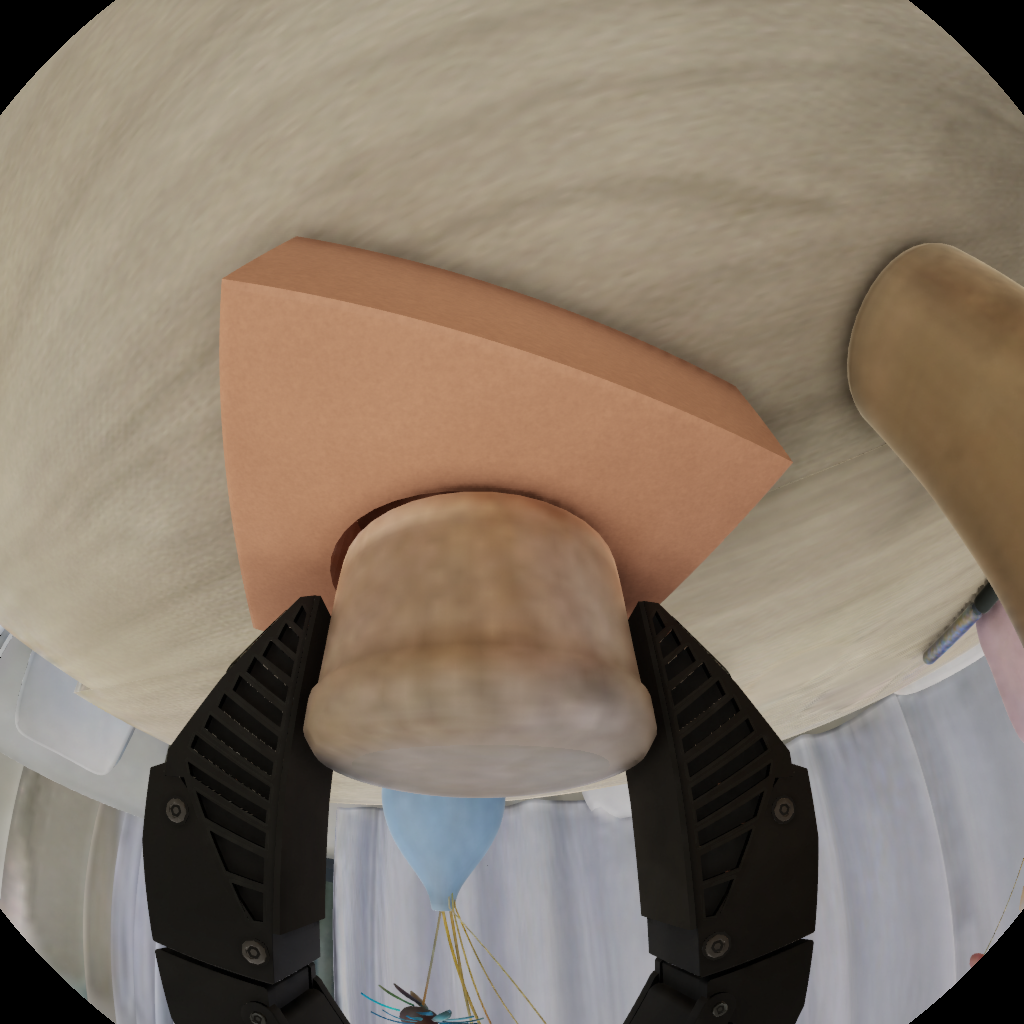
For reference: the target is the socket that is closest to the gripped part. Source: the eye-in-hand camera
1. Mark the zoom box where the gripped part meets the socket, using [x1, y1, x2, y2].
[230, 330, 770, 870]
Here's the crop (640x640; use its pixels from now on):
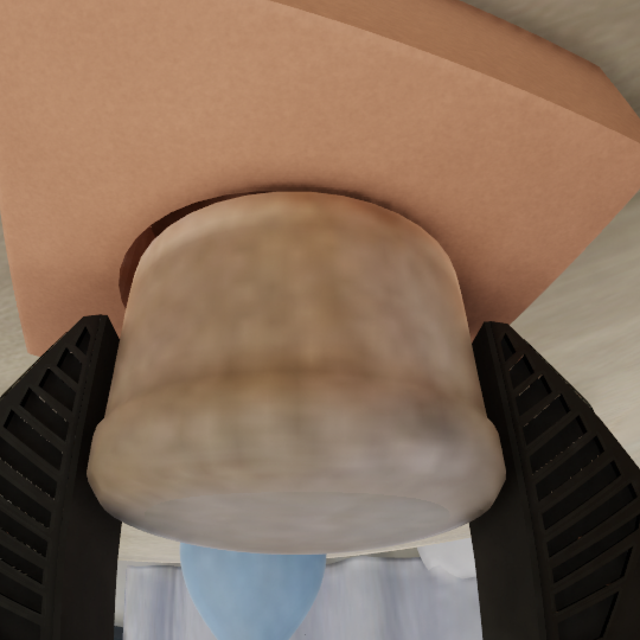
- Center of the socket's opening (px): (279, 311)
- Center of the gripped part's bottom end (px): (295, 309)
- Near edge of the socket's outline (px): (280, 191)
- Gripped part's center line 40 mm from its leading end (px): (296, 508)
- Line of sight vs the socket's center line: 56 degrees
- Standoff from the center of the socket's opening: 2.1 mm
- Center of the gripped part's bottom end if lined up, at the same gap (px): (279, 319)
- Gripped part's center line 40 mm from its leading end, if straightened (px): (295, 509)
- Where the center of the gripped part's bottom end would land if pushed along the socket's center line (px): (295, 300)

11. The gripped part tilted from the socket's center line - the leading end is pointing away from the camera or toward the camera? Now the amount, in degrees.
Away, 1 degree

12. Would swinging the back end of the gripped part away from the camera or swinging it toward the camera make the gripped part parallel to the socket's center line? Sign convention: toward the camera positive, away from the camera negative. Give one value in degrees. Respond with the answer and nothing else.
-1

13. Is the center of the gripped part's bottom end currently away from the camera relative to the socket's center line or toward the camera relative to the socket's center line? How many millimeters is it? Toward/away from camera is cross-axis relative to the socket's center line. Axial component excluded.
Toward, 3.9 mm
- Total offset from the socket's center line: 5.1 mm
